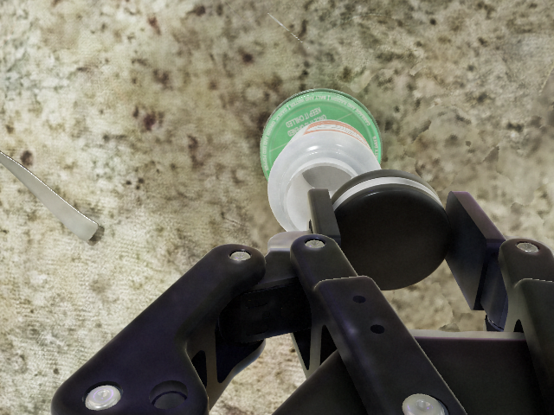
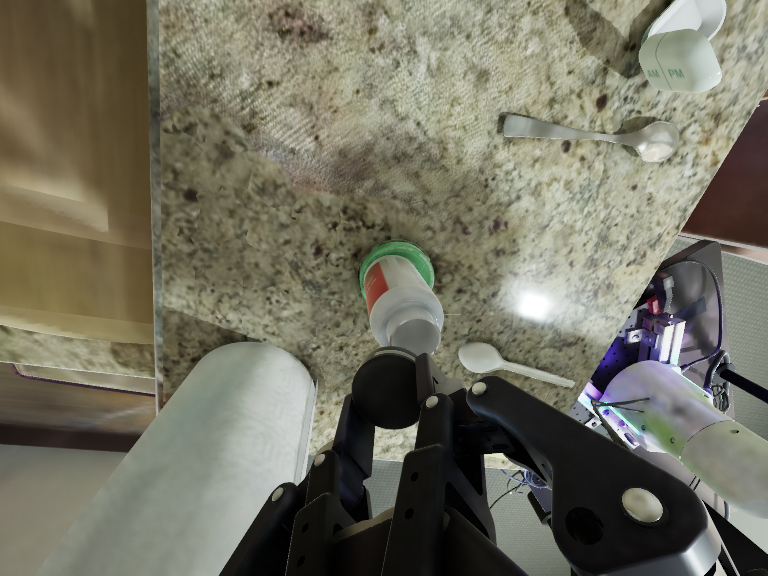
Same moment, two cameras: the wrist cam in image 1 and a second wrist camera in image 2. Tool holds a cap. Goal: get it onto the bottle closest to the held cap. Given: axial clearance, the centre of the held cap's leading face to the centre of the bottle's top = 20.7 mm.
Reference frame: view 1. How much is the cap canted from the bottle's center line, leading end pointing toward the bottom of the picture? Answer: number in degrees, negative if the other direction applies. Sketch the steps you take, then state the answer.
Leading end at [381, 220]
10 mm back along its center line: [386, 237]
If it were straight, that would be at [384, 228]
The difference has a component of 9.1 px toward the bottom of the picture
At about 2.97 px/mm, that's 9.1 / 2.97 = 3.1 mm
Its rear end leans asin(3.1 / 10) = 18° that way, so its leading end points toward the top of the picture
So: -18
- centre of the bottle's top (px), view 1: [324, 203]
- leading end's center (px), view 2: [393, 380]
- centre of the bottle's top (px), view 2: [415, 340]
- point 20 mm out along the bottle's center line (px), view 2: [423, 360]
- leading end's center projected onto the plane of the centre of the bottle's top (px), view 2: [387, 357]
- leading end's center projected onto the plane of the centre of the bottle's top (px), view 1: [376, 206]
